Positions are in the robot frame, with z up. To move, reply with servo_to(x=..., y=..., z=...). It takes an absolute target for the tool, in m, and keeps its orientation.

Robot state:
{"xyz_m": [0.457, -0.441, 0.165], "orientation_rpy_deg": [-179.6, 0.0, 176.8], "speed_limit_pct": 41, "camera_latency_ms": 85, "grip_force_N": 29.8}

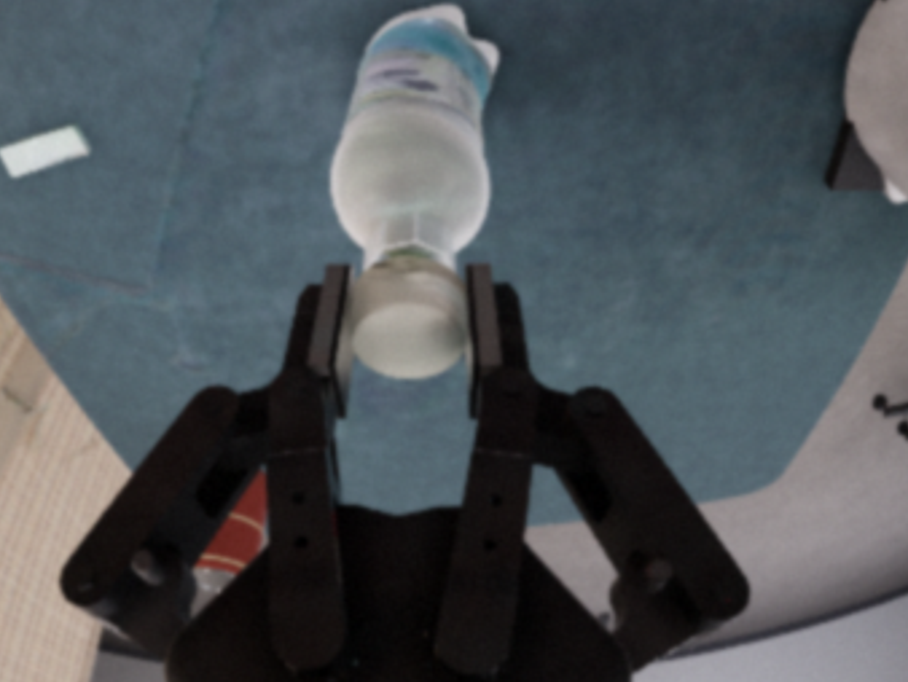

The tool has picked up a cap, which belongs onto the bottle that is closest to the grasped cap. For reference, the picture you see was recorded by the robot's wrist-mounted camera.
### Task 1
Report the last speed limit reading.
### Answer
41%
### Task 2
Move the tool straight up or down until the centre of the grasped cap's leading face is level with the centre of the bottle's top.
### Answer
servo_to(x=0.457, y=-0.441, z=0.157)
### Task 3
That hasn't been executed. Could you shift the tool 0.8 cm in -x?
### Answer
servo_to(x=0.449, y=-0.441, z=0.165)
